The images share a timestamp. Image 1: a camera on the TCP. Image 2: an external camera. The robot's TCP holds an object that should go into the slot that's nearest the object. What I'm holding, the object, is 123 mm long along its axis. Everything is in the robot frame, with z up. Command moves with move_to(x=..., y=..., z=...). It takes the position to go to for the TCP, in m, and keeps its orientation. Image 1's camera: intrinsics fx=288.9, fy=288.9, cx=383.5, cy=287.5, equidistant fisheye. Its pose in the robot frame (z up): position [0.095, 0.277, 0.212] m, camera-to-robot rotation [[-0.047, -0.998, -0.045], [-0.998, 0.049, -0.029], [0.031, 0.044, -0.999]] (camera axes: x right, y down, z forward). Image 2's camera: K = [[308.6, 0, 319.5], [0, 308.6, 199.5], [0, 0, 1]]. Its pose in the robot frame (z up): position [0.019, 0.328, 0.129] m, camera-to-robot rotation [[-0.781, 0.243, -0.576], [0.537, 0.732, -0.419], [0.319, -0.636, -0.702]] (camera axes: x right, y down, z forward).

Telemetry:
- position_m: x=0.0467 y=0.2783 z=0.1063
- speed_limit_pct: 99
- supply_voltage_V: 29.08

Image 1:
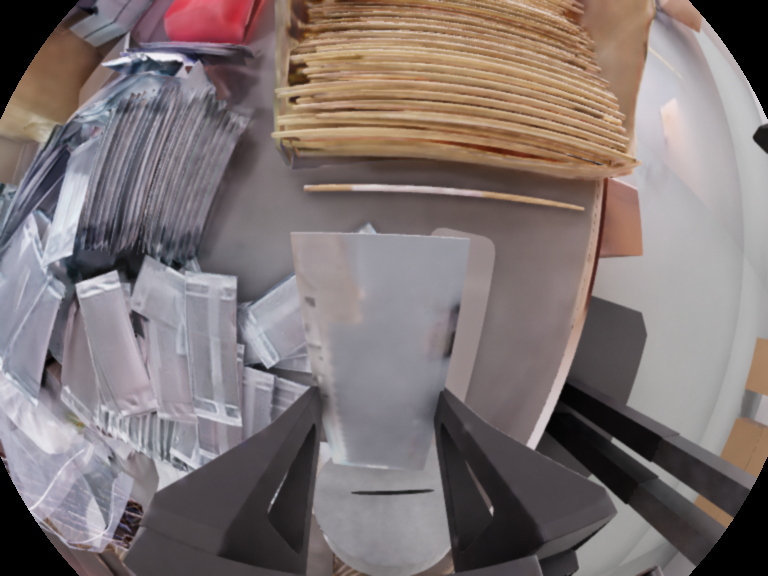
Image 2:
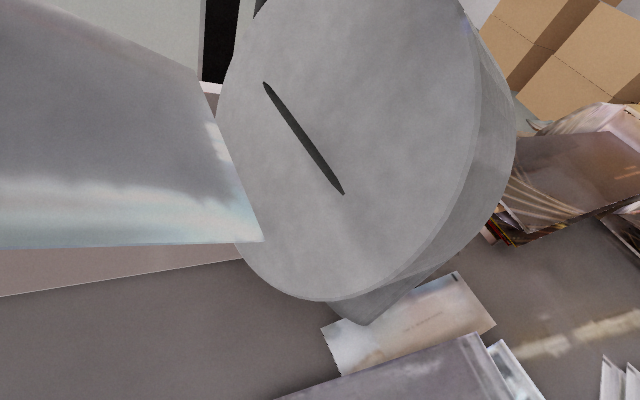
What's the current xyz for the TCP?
x=0.0467 y=0.2783 z=0.1063
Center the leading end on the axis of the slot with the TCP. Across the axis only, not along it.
move_to(x=0.0454, y=0.2697, z=0.1087)
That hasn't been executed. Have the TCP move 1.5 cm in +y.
move_to(x=0.0467, y=0.2933, z=0.1063)
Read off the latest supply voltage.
29.08 V
